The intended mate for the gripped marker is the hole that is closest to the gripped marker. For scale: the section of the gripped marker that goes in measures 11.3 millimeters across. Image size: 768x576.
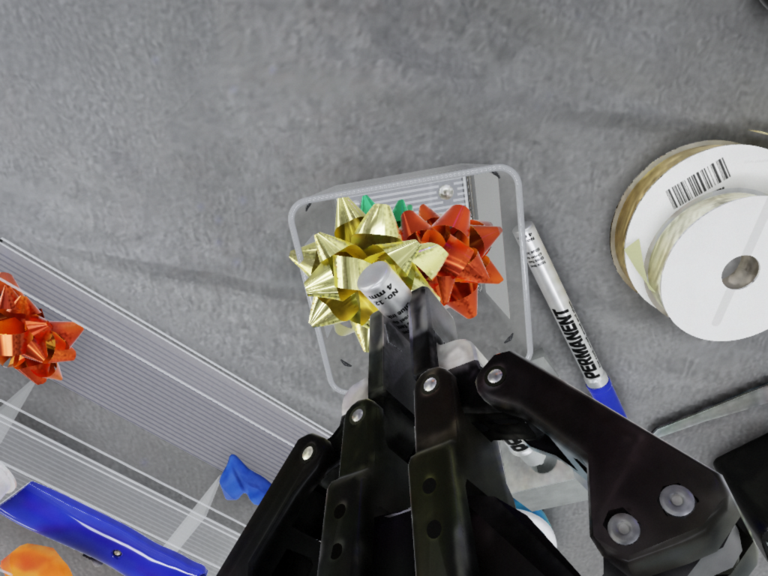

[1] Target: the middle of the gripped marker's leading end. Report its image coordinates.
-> [541, 462]

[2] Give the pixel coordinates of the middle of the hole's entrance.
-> [542, 458]

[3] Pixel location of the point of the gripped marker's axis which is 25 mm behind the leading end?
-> [518, 437]

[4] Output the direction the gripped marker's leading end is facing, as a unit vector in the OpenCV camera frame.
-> [0.57, 0.63, 0.53]

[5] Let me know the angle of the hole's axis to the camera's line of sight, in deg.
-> 26

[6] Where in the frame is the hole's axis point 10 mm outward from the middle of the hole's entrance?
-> [534, 451]

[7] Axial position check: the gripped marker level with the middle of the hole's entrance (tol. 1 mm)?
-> No

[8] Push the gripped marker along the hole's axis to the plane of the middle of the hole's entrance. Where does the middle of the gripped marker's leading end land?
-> [544, 465]

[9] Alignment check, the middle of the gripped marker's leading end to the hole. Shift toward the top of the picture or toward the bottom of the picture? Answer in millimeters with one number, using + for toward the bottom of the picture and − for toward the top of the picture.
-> -3.7

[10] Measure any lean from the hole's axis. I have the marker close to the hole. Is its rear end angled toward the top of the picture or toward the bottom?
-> Top

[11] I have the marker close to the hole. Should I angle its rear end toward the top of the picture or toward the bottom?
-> Bottom

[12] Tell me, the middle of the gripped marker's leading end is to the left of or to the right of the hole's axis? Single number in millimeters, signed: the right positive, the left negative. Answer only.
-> 0.5

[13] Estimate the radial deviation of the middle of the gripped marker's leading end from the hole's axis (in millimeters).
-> 3.7
